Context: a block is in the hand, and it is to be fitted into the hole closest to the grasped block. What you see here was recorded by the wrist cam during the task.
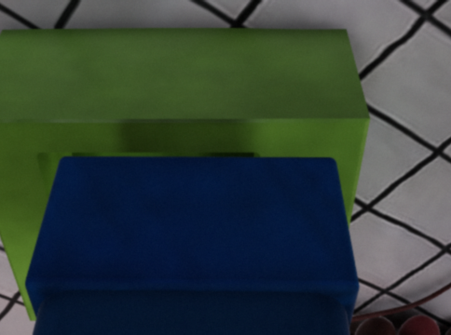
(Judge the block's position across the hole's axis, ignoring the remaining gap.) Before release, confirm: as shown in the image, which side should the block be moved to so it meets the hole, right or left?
Left
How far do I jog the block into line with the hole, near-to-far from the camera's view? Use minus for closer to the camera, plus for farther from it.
+27.8 mm
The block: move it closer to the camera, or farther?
Farther
